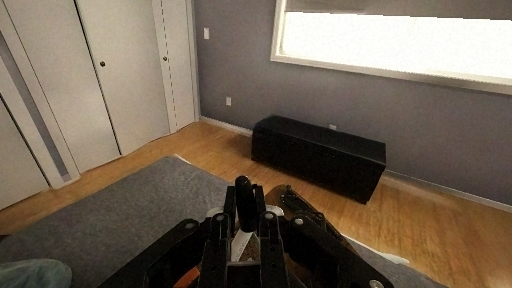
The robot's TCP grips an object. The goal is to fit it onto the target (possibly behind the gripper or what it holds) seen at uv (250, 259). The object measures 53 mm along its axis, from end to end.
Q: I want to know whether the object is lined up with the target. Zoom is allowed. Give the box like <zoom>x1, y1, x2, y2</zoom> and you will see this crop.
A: <zoom>190, 180, 290, 280</zoom>
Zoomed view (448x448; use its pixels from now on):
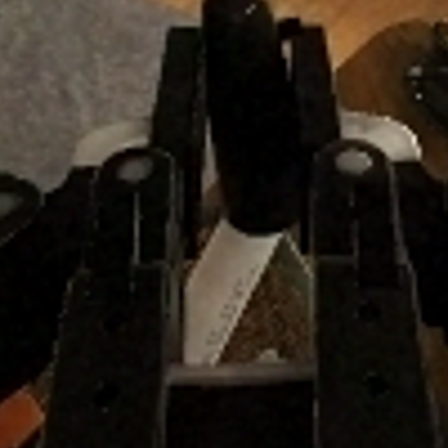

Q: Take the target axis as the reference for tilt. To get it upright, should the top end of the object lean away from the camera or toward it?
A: toward

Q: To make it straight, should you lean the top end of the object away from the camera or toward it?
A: toward

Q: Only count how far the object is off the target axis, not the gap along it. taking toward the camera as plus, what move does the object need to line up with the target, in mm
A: +7.9 mm
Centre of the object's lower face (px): (266, 201)
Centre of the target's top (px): (268, 355)
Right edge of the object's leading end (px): (311, 197)
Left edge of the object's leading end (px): (222, 205)
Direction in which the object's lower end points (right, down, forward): [0.11, 0.91, 0.40]
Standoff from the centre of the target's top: 40.1 mm
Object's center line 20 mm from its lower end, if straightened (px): (267, 131)
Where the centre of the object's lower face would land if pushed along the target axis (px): (264, 321)
